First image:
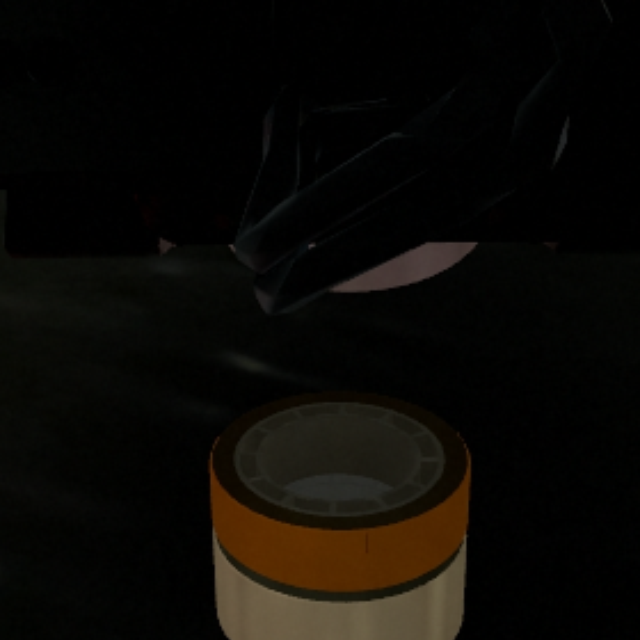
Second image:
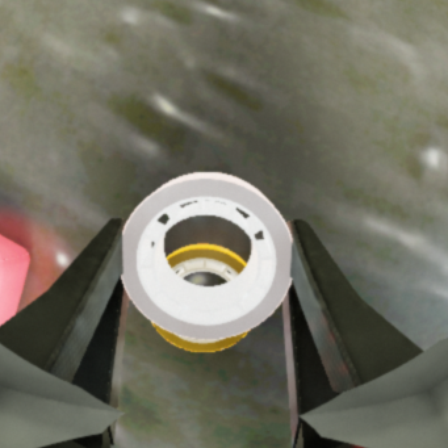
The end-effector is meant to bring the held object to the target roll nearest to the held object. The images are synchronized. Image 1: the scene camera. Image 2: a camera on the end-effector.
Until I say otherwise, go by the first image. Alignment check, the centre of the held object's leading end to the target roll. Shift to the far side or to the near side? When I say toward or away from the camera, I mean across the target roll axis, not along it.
Near side
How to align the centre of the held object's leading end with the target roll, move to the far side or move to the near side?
Near side
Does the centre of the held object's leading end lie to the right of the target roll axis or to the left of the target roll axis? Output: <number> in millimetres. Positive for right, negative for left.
2.3
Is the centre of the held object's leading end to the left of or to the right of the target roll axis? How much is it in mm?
2.3 mm right
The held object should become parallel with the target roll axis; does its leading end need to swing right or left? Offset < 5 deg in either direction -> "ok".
ok
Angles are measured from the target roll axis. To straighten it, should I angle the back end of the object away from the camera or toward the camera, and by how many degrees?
Away from the camera, 8 degrees
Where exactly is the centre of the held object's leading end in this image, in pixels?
(352, 216)
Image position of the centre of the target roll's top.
(338, 456)
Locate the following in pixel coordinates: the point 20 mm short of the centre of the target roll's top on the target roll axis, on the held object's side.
(337, 353)
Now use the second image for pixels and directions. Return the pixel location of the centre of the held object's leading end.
(207, 246)
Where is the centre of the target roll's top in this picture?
(202, 301)
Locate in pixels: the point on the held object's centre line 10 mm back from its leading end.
(206, 256)
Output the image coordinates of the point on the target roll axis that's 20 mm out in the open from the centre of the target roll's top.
(200, 317)
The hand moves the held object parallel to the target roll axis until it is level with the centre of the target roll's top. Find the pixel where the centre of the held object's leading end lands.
(209, 236)
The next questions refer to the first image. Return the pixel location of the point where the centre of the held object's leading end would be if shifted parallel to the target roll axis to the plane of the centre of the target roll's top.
(351, 377)
